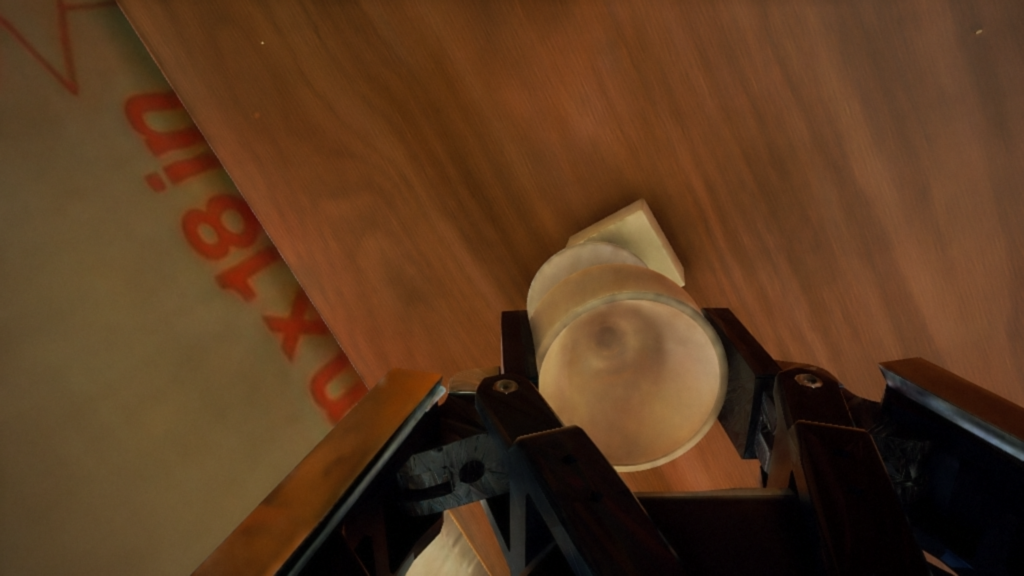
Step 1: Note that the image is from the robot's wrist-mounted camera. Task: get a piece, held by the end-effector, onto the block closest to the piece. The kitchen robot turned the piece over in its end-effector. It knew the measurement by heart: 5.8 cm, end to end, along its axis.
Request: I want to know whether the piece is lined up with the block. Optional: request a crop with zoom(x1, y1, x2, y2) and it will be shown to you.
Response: zoom(420, 170, 710, 460)
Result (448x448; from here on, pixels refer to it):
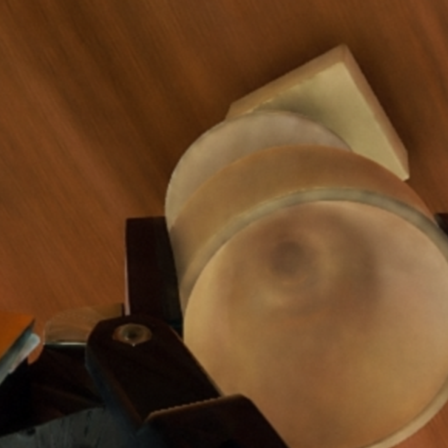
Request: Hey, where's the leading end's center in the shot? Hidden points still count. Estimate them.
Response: (265, 206)
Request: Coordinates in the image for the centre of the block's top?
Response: (314, 152)
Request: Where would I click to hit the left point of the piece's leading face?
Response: (165, 196)
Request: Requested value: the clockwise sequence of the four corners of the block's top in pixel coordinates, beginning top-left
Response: (218, 125), (343, 59), (411, 179), (287, 237)
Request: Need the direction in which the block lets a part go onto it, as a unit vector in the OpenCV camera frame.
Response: [0.20, -0.39, 0.90]
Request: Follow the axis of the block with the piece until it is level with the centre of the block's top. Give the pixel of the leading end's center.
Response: (269, 187)
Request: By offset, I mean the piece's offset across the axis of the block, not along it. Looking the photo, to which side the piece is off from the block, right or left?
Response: Left
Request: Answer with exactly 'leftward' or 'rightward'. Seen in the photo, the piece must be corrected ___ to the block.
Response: rightward
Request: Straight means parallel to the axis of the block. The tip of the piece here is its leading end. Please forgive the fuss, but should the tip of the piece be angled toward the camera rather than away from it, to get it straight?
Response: Yes
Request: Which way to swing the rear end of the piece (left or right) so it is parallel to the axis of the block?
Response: left
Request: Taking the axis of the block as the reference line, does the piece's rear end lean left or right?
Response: right
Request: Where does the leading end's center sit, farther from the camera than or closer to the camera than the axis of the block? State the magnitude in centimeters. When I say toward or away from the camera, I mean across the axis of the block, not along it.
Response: farther, 0.96 cm
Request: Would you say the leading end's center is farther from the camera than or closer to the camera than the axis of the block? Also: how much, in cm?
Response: farther, 0.96 cm
